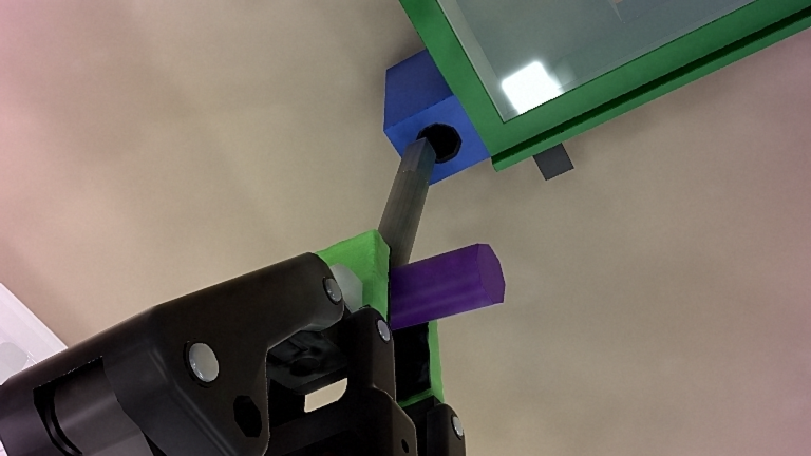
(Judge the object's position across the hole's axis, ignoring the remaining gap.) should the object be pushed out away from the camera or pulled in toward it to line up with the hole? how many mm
pushed out away from the camera, 1.6 mm
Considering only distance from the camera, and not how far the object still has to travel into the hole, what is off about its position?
It is too close to the camera
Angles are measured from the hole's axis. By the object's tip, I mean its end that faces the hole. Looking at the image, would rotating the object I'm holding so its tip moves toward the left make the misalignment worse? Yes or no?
No
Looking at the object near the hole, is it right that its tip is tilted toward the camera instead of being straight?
Yes
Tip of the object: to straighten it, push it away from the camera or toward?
Away
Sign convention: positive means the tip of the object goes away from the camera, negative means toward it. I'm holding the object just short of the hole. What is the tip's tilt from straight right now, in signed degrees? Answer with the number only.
-3
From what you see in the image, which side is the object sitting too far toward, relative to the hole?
The left
